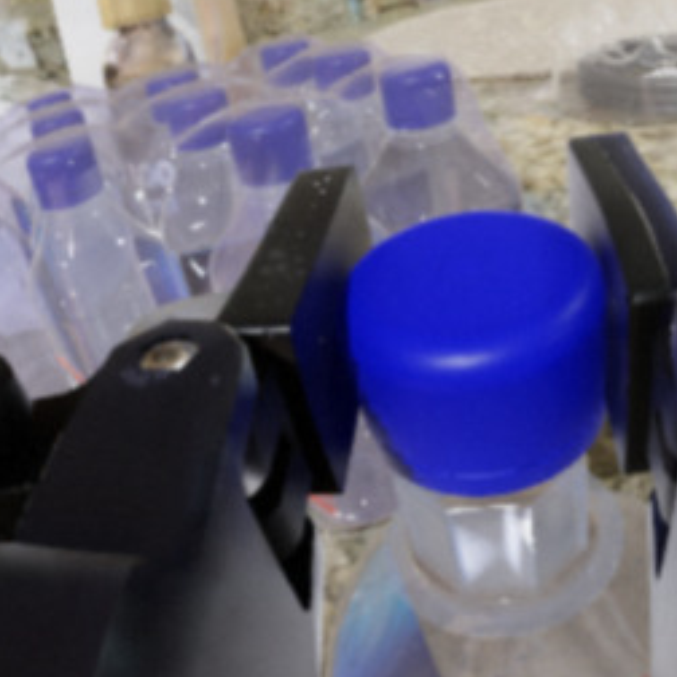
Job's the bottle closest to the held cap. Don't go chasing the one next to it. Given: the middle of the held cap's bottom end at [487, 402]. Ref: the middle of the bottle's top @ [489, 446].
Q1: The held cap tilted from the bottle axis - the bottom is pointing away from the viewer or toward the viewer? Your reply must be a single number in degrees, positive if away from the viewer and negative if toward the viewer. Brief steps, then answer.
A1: Bottom at [487, 402]
20 mm back along its center line: [465, 272]
If it were straight, that would be at [468, 266]
The difference has a component of 5.4 px toward the viewer
At about 4.93 px/mm, that's 5.4 / 4.93 = 1.1 mm
Its top leans asin(1.1 / 20) = 3° that way, so its bottom points away from the viewer
Final answer: +3
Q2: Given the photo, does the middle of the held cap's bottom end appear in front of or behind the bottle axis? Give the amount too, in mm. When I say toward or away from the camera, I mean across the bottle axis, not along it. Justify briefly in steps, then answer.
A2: Bottom at [487, 402], bottle at [489, 446]
Gap along the axis ≈ 2.8 mm
Pushed straight on, it lands at [489, 417]
Its miss has a component of 28.0 px away from the viewer
Scale that way ≈ 5.72 px/mm
Offset = 28.0 / 5.72 = 4.9 mm
Final answer: behind, 4.9 mm
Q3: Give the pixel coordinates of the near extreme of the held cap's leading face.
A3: [501, 497]
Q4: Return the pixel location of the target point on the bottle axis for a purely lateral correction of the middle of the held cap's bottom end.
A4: [486, 430]
